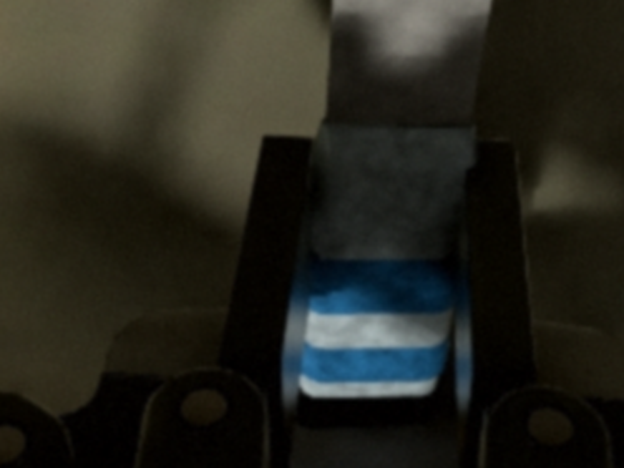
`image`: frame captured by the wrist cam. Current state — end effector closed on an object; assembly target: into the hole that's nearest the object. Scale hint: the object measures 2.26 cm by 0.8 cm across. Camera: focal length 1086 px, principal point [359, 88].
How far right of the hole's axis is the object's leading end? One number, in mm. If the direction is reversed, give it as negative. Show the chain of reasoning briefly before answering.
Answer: Leading end at [367, 386], hole at [367, 402]
Gap along the axis ≈ 4.4 mm
Pushed straight in, it lands at [370, 404]
Its miss has a component of 2.8 px right
Scale that way ≈ 6.43 px/mm
Offset = 2.8 / 6.43 = 0.4 mm
So: 0.4
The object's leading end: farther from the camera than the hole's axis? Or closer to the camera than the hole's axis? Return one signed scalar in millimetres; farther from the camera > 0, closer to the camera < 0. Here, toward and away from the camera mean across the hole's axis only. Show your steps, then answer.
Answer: Leading end at [367, 386], hole at [367, 402]
Gap along the axis ≈ 4.4 mm
Pushed straight in, it lands at [370, 404]
Its miss has a component of 2.6 px closer to the camera
Scale that way ≈ 5.33 px/mm
Offset = 2.6 / 5.33 = 0.5 mm
So: -0.5
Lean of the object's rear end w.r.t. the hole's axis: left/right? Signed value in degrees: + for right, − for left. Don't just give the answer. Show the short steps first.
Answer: Leading end at [367, 386]
50 mm back along its center line: [396, 141]
If it were straight, that would be at [327, 135]
The difference has a component of 66.8 px right
At about 8.0 px/mm, that's 66.8 / 8.0 = 8.4 mm
Its rear end leans asin(8.4 / 50) = 10° that way, so its leading end points left
So: 10
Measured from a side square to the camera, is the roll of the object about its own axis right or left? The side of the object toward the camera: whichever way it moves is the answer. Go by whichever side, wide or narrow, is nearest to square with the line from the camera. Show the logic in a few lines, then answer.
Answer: Across its leading end, its midline runs from [302, 387] to [431, 385]
Square to the camera, that would run from [303, 378] to [431, 394]
So it's rolled about 10° right
So: Right
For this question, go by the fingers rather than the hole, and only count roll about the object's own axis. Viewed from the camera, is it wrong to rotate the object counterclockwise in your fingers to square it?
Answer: Yes
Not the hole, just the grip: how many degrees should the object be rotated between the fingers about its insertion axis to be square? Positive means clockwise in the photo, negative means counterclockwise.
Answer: 7°
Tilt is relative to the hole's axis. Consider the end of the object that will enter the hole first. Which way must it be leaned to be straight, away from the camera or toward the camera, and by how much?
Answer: Toward the camera, 3°
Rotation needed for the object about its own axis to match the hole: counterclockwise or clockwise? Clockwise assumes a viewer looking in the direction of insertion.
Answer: Clockwise
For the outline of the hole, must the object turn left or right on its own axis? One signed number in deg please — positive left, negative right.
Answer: 5
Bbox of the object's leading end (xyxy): [302, 370, 430, 402]
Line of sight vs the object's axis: 36°
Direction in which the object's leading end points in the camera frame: [-0.07, 0.78, 0.62]
